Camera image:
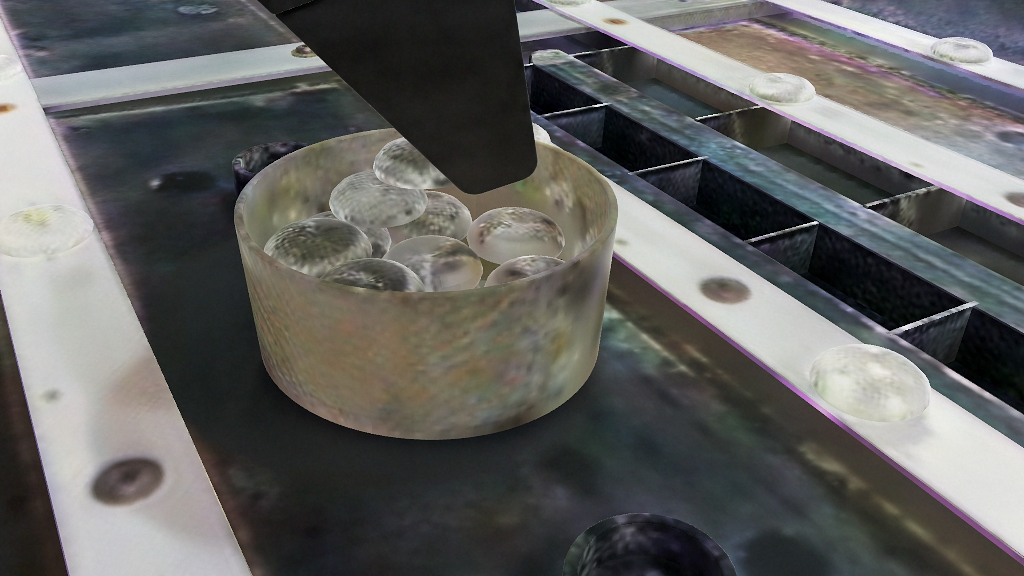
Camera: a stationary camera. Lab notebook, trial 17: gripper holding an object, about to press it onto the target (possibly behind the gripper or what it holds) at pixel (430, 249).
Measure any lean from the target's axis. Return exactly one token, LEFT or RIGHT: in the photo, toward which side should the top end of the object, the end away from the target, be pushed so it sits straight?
RIGHT
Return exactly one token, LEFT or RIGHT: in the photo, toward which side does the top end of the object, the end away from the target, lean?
LEFT
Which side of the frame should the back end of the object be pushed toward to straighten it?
Right
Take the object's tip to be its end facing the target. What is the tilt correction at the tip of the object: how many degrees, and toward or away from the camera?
4° away from the camera
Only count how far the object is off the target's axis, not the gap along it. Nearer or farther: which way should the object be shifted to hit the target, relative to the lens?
Nearer
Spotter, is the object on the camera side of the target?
No
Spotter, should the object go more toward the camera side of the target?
Yes
